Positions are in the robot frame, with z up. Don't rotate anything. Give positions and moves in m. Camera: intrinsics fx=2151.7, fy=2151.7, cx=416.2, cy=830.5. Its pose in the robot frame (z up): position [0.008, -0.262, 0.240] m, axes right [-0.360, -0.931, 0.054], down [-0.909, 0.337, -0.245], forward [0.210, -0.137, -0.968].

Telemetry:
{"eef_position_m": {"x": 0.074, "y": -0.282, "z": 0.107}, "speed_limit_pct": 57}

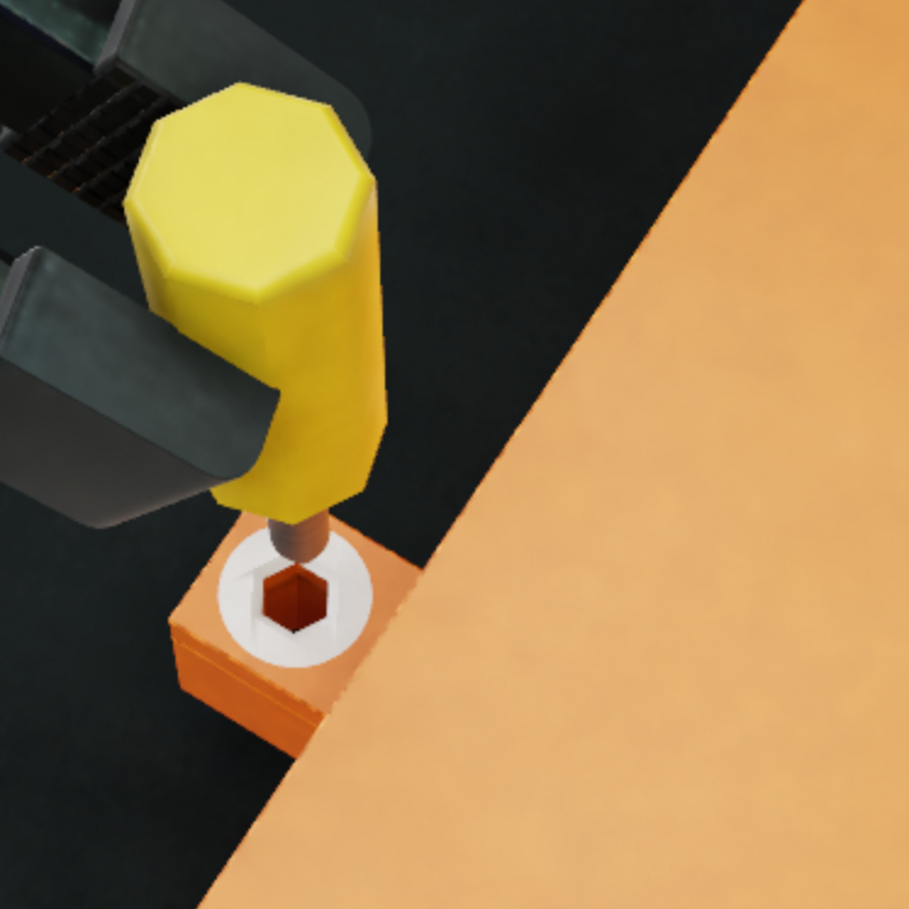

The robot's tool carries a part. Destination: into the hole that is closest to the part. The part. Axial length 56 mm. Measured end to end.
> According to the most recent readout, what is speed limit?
57%
